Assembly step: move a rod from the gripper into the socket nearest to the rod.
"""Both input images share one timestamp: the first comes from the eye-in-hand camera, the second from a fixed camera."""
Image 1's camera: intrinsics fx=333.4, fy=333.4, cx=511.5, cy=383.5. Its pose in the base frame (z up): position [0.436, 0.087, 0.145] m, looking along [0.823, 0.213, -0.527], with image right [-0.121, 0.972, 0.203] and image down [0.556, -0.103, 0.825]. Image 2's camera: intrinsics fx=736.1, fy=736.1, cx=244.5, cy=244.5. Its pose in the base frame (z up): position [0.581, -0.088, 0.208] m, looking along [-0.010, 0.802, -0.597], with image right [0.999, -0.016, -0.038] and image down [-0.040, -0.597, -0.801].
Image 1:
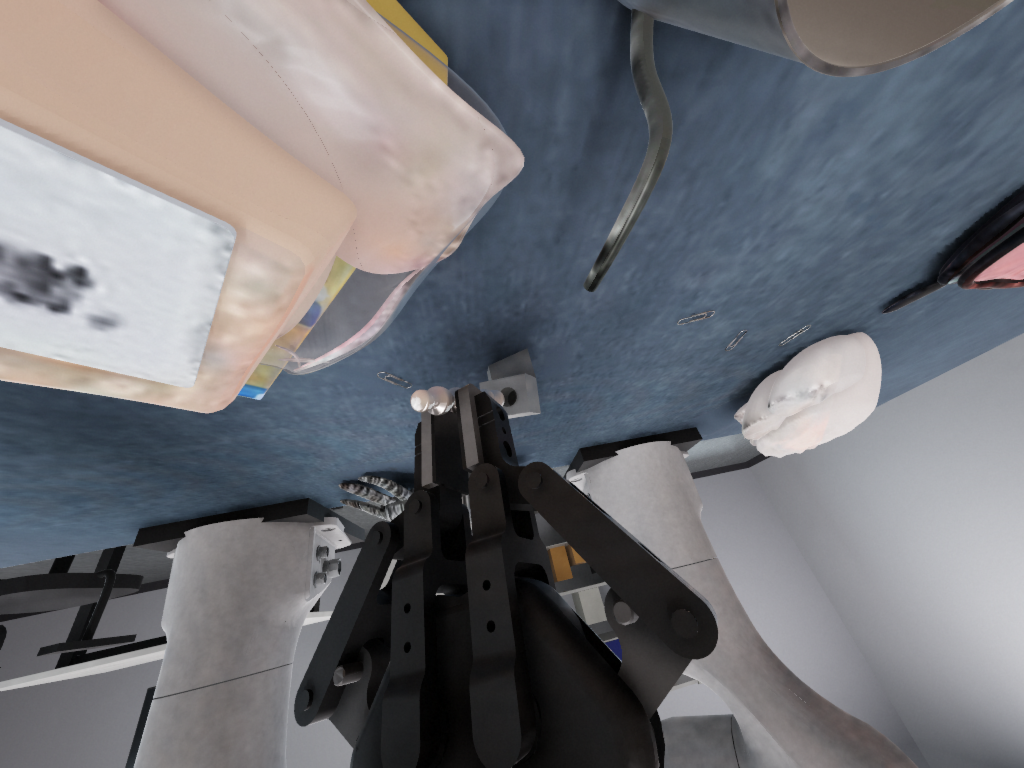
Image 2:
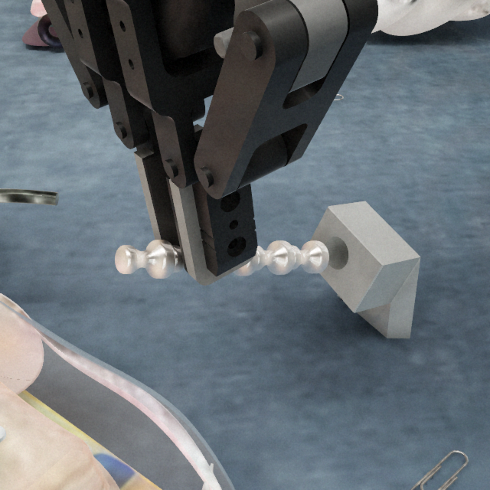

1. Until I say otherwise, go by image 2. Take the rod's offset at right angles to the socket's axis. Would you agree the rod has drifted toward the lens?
Yes

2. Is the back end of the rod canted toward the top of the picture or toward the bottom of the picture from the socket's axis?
up

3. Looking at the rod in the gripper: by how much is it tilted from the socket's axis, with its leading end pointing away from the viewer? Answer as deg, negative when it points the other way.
1.6

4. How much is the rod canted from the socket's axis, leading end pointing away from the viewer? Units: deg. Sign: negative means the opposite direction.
1.6
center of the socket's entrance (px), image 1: (507, 396)
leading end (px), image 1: (495, 399)
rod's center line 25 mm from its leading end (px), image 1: (478, 400)
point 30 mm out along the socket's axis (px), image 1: (485, 391)
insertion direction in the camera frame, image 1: [0.39, 0.13, 0.91]
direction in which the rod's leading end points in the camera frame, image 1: [0.30, 0.04, 0.95]
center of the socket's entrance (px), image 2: (336, 253)
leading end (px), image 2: (318, 257)
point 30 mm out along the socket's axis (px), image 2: (275, 265)
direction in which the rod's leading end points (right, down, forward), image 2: [0.78, 0.00, 0.63]
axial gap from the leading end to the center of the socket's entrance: 13 mm
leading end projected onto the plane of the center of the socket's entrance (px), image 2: (343, 252)
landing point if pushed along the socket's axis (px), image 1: (504, 401)

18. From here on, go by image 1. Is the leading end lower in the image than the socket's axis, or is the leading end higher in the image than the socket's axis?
lower

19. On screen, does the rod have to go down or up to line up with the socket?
Up
